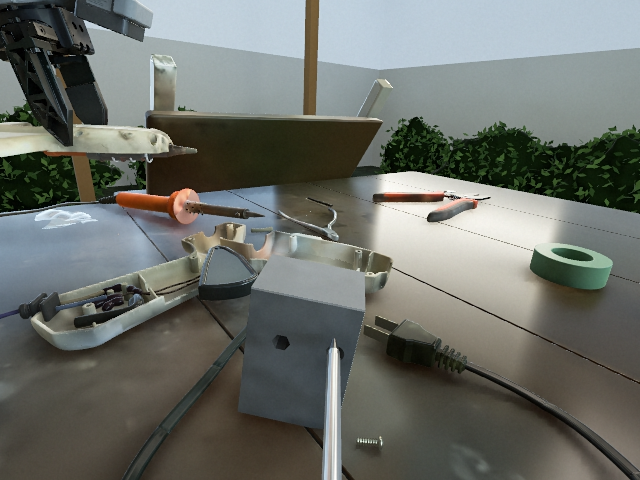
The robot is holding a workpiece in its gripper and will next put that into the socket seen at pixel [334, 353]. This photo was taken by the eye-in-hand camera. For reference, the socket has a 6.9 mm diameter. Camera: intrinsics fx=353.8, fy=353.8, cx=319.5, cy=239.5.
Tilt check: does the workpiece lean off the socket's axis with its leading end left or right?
Left
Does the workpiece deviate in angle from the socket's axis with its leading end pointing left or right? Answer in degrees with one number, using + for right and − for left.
-4
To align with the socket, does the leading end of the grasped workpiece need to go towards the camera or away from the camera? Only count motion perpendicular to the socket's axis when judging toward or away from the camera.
Away
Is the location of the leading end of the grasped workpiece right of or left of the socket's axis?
Left
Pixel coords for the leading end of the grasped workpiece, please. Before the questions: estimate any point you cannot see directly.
(333, 339)
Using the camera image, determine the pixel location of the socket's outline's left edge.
(324, 352)
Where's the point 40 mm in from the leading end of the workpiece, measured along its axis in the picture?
(332, 442)
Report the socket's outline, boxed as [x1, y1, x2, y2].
[324, 345, 344, 361]
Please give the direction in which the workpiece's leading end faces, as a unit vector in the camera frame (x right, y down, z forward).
[0.04, -0.36, 0.93]
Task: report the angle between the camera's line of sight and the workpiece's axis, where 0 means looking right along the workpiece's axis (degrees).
37 degrees
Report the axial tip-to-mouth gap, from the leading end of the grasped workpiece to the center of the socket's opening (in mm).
3 mm
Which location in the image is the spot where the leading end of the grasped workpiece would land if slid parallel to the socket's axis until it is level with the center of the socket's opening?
(334, 334)
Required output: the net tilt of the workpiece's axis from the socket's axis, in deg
4 degrees
